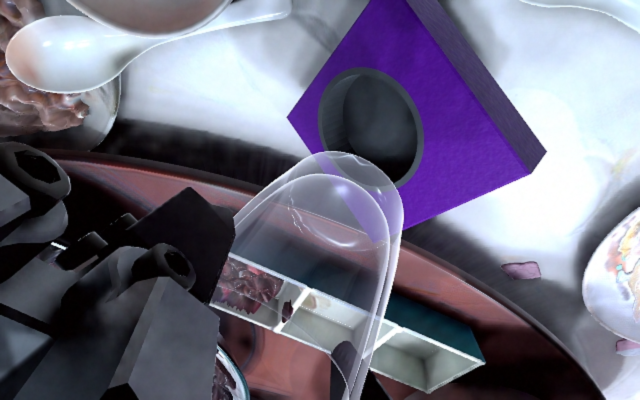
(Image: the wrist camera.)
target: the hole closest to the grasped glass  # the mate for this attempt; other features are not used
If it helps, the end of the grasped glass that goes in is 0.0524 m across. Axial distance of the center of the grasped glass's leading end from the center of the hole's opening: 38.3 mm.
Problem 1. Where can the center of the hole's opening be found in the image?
[364, 134]
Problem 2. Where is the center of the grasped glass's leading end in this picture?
[342, 205]
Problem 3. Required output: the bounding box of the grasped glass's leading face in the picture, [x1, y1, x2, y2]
[288, 149, 404, 252]
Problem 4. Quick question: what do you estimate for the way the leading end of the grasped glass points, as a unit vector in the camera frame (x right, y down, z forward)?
[0.38, -0.53, 0.76]
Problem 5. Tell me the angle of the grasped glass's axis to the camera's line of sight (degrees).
40°
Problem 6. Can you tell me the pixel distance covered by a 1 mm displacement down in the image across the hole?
2.1
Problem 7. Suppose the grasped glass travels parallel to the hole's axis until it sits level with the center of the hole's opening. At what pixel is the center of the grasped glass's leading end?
[392, 170]
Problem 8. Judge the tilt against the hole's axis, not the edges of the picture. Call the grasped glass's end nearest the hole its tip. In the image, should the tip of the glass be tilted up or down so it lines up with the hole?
down
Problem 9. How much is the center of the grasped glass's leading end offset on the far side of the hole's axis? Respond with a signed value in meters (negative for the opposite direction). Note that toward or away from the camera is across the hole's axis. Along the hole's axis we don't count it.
-0.0033
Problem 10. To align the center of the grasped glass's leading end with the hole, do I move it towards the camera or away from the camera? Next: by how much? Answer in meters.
Away, 0.0033 m
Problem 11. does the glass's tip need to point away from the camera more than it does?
no
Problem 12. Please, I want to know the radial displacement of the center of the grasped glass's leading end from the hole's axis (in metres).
0.0218 m
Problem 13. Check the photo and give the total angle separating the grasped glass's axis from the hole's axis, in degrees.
19°
